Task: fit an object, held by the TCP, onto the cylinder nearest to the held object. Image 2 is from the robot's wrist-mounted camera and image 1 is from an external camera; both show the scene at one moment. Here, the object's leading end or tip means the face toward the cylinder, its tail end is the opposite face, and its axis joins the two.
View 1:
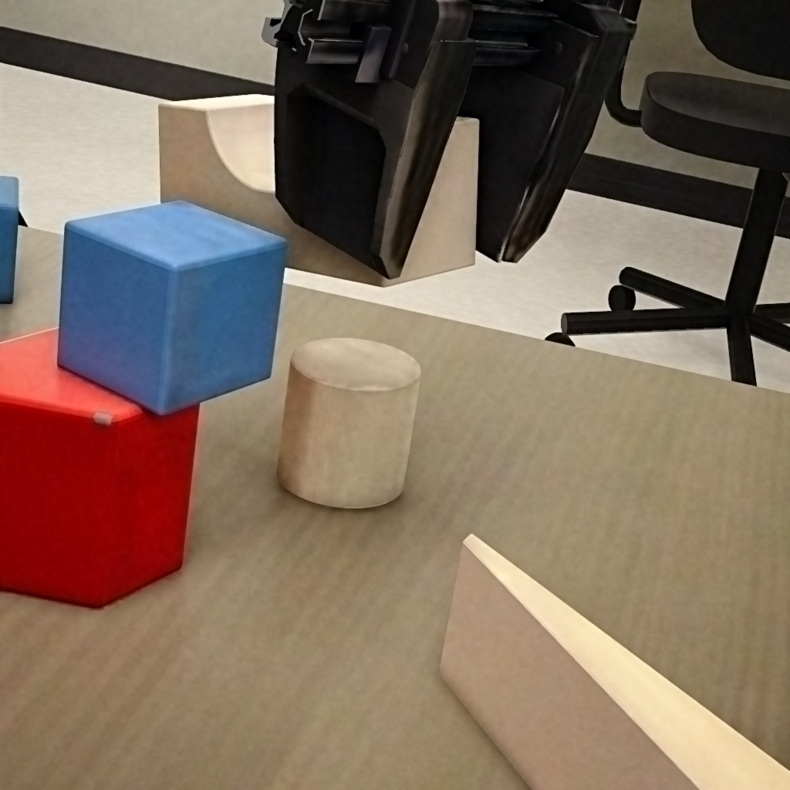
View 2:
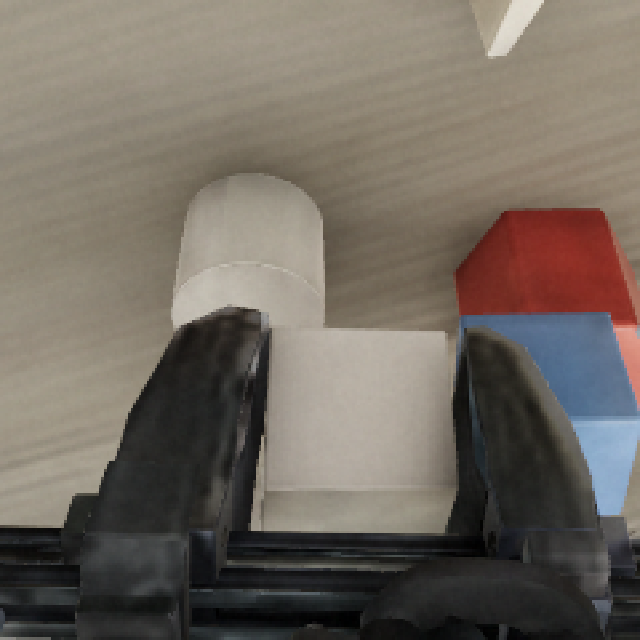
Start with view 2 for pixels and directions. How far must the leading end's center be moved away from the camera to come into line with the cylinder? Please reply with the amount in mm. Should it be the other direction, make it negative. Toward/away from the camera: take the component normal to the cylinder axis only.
-1
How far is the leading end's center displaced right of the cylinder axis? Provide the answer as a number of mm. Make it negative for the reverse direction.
19
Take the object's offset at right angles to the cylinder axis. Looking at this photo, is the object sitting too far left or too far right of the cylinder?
It's sitting too far right.
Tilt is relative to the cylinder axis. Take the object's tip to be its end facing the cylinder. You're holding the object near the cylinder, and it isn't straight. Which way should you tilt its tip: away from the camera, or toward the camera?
away
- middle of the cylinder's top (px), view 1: (356, 361)
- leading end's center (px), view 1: (313, 253)
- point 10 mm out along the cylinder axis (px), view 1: (362, 320)
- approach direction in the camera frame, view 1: [-0.15, 0.91, 0.39]
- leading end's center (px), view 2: (344, 428)
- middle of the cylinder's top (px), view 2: (249, 318)
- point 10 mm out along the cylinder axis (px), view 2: (246, 353)
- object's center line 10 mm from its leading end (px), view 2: (345, 477)
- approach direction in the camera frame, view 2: [-0.13, -0.61, 0.78]
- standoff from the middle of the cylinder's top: 28 mm
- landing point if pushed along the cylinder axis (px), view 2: (341, 322)
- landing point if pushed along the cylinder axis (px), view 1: (297, 378)
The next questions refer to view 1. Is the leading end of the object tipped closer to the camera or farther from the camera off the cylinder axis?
closer
